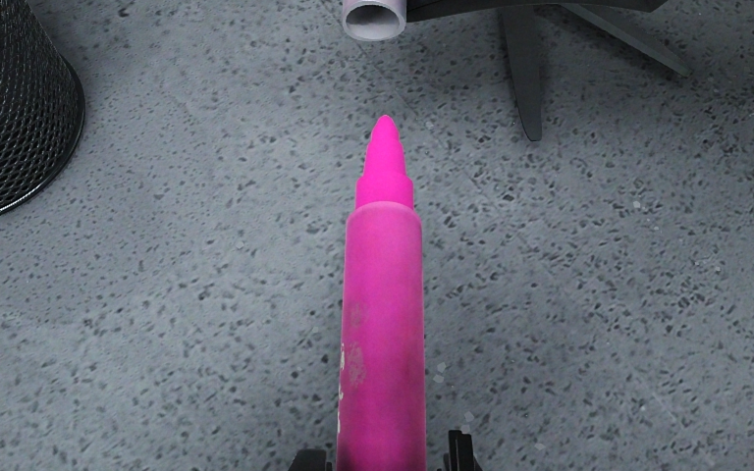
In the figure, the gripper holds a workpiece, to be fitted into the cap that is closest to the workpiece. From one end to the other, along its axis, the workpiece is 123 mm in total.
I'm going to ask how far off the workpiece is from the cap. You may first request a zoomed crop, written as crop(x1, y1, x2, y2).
crop(230, 0, 570, 340)
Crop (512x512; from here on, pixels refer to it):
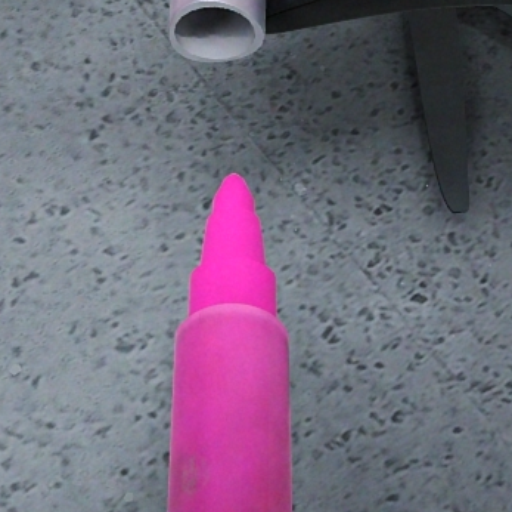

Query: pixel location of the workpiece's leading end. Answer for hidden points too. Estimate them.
x=234, y=176

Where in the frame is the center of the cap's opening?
x=214, y=33

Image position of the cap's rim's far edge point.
x=214, y=59

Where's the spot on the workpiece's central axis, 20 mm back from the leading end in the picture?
x=232, y=298

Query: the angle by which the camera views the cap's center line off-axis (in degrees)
51.9

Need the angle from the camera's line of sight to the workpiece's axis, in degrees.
53.6

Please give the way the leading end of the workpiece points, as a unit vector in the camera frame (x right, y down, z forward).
[0.01, -0.89, 0.46]

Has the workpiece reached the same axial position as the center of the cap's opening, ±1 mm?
no

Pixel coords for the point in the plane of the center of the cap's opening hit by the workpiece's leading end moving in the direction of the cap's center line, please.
x=240, y=13

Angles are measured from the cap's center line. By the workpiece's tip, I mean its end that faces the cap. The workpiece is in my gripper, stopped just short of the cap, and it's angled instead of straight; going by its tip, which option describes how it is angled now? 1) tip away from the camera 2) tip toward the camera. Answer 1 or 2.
1

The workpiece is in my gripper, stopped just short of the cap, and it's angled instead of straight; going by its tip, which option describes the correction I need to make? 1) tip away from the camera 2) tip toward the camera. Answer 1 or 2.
2

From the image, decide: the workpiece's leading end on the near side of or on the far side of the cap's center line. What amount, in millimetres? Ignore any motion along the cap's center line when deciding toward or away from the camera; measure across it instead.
5 mm to the near side

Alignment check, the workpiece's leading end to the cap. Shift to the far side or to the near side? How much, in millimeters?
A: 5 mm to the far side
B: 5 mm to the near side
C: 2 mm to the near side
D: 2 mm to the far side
A

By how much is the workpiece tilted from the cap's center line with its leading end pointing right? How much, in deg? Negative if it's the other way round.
-1.2

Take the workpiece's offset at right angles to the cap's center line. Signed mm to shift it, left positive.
4 mm

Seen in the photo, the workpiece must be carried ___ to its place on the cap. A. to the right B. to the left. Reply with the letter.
B
